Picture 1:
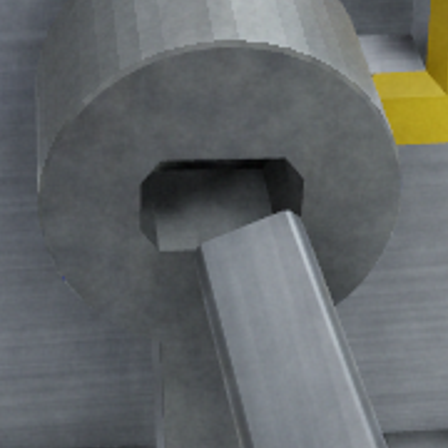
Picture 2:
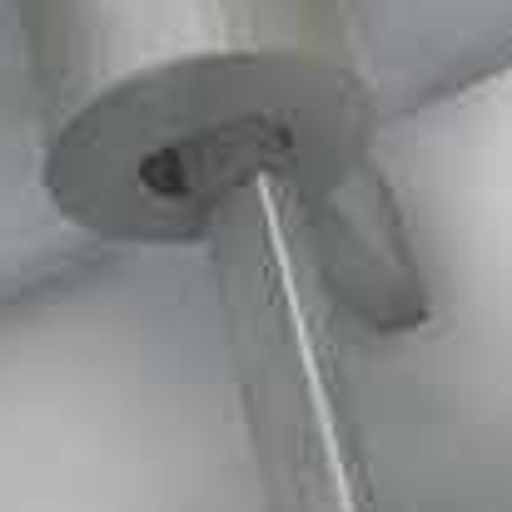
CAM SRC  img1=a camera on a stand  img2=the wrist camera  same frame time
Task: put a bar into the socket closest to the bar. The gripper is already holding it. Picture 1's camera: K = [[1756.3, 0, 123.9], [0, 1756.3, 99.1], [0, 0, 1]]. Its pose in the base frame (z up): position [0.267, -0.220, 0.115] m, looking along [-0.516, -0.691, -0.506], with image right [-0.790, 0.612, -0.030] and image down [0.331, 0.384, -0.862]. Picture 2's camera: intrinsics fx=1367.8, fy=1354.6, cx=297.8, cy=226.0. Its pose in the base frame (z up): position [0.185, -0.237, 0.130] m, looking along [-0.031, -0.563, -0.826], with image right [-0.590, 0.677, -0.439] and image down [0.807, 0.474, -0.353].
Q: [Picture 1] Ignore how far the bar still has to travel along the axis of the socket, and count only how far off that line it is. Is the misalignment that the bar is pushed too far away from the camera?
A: Yes
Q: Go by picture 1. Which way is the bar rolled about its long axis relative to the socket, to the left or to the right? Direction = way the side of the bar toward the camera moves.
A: left
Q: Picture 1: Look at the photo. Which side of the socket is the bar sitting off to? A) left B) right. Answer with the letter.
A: B
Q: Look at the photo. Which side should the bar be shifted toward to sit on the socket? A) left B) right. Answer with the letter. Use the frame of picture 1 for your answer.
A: A
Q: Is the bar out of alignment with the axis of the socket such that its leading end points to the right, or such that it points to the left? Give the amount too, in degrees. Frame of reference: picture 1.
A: 3° left
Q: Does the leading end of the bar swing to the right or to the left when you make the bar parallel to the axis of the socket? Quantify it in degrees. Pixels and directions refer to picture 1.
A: 3° right
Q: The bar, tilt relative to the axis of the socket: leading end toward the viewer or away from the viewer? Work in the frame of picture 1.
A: away
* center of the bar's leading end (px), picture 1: (249, 243)
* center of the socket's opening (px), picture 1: (221, 204)
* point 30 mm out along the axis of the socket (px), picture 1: (262, 424)
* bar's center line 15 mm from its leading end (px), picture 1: (278, 335)
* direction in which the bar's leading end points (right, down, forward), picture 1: [-0.09, -0.42, 0.90]
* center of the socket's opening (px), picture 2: (214, 157)
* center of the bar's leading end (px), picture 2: (245, 198)
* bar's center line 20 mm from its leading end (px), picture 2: (290, 377)
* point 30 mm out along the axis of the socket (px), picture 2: (281, 439)
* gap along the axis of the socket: 5 mm
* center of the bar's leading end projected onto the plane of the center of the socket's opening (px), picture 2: (233, 151)
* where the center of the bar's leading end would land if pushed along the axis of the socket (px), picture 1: (242, 208)
